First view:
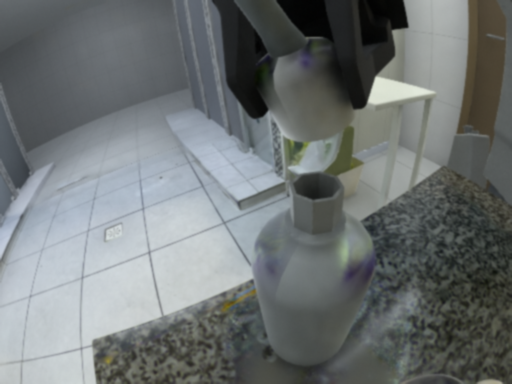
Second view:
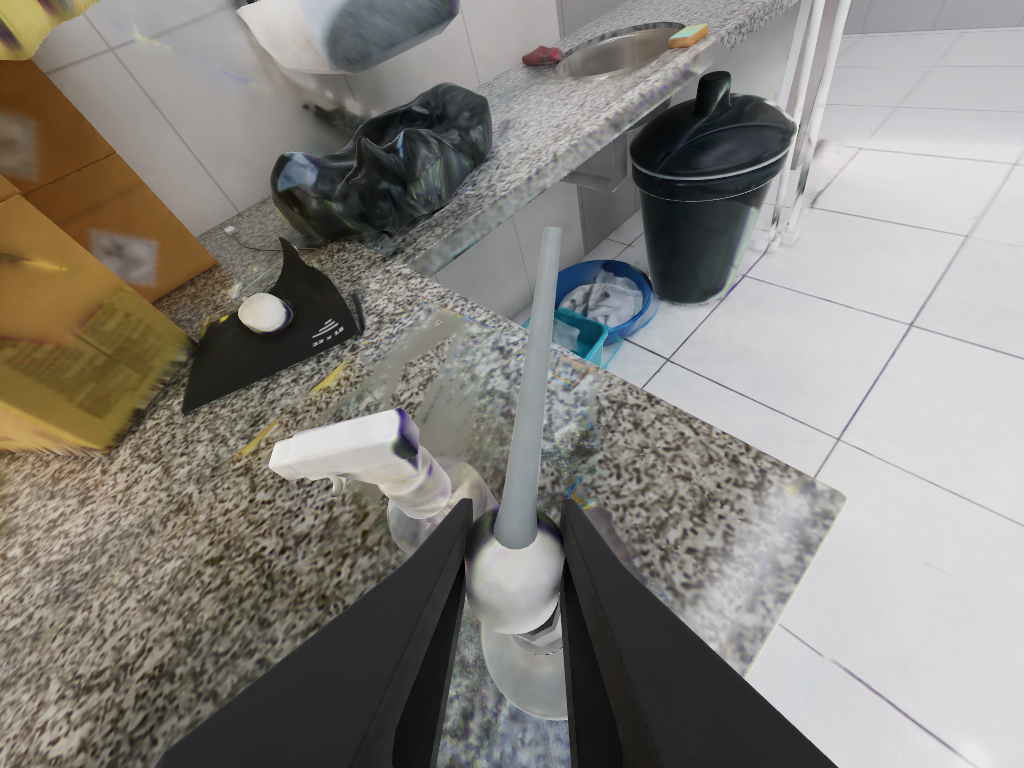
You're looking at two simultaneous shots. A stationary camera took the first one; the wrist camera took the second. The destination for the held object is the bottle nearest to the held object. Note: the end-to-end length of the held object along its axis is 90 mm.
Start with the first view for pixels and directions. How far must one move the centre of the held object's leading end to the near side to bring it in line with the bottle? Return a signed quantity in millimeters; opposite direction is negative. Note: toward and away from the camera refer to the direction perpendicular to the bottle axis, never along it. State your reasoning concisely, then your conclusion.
The first view: leading end at [317, 114], bottle at [316, 185]
The second view: leading end at [512, 585], bottle at [531, 604]
Let g be the gap along the axis, d the offset away from the first view's camera, and s the offset to the right in the first view
s ≈ 0.3 mm
In the first view it looks 21.7 mm out along the axis: 0.83 g + 0.56 d = 21.7
In the second view it looks 6.7 mm out along the axis: 0.26 g - 0.76 d + 0.6 s = 6.7
Solving: g = 25.9 mm, d = 0.3 mm
Final answer: 0.3
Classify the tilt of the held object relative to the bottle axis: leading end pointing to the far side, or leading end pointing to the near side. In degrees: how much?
18° to the far side
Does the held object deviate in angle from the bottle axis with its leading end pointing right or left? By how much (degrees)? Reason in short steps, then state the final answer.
Leading end at [317, 114]
30 mm back along its center line: [277, 23]
If it were straight, that would be at [310, 14]
The difference has a component of 32.1 px left
At about 3.85 px/mm, that's 32.1 / 3.85 = 8.3 mm
Its tail end leans asin(8.3 / 30) = 16° that way, so its leading end points right
Final answer: 16° right
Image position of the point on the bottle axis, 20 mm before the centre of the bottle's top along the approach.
[316, 132]
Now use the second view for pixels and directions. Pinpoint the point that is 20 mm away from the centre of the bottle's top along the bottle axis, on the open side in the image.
[518, 589]
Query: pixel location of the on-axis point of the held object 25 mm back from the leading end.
[515, 525]
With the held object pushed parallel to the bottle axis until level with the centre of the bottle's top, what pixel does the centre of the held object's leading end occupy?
[531, 605]
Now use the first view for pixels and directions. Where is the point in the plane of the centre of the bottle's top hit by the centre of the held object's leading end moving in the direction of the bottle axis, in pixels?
[317, 184]
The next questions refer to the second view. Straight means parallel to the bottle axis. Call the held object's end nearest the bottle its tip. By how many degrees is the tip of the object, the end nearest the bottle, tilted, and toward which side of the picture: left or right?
14° to the left
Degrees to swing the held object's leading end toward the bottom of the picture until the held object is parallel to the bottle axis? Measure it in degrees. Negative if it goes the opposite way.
-18
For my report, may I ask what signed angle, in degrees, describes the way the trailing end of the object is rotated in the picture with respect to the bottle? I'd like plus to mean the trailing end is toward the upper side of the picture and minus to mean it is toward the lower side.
+18°
